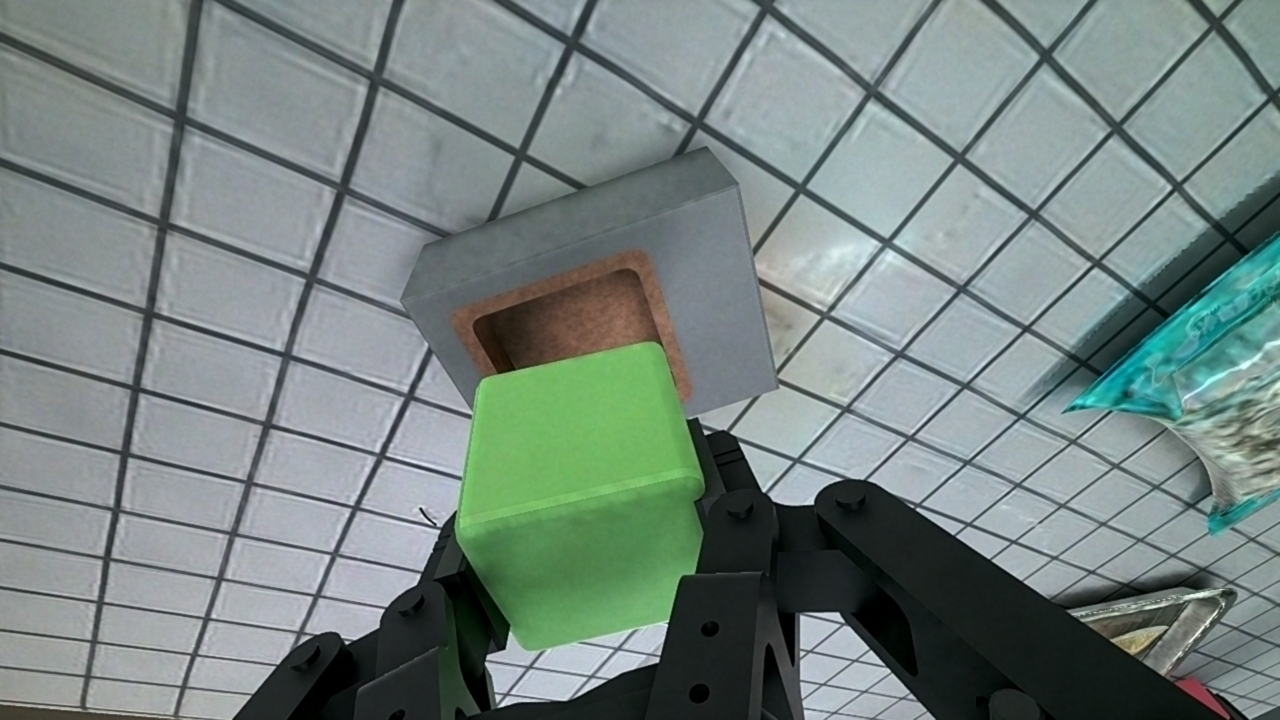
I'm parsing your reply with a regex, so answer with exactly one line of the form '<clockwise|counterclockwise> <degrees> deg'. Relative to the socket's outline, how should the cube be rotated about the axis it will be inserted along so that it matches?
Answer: counterclockwise 7 deg
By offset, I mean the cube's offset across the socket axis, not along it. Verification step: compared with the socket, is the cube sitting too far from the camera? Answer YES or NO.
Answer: NO
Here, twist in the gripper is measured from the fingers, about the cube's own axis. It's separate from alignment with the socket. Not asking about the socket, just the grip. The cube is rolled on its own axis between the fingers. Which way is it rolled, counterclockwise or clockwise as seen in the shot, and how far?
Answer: Clockwise, 6°
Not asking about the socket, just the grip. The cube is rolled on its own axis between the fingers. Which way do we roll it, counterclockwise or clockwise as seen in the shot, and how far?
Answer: Counterclockwise, 6°
